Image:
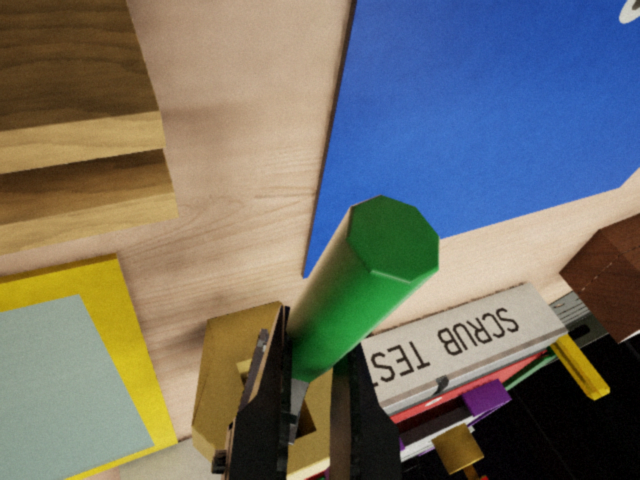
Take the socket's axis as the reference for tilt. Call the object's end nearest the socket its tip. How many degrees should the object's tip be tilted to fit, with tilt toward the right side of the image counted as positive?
6.8°

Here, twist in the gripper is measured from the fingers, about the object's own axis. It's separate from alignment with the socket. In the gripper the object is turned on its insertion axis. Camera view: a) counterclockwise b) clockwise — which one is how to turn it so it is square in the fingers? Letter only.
a

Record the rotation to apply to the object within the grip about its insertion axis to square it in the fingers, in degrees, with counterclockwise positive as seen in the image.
+9.9°

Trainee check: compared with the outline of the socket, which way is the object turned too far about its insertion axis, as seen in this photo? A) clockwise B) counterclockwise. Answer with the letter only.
A

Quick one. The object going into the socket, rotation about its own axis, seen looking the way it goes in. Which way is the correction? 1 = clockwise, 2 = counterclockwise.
2

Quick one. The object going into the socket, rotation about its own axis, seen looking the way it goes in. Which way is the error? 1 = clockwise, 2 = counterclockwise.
1

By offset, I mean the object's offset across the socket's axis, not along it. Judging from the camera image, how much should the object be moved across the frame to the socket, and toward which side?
1.7 mm toward the right

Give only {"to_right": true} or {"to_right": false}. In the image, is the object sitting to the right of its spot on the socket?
{"to_right": false}

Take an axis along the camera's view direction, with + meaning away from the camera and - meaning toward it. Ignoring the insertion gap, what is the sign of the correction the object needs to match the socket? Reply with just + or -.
+

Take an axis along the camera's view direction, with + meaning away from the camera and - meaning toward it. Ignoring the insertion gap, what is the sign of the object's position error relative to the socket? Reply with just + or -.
-

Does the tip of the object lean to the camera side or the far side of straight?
It leans to the far side, by 4.5°.
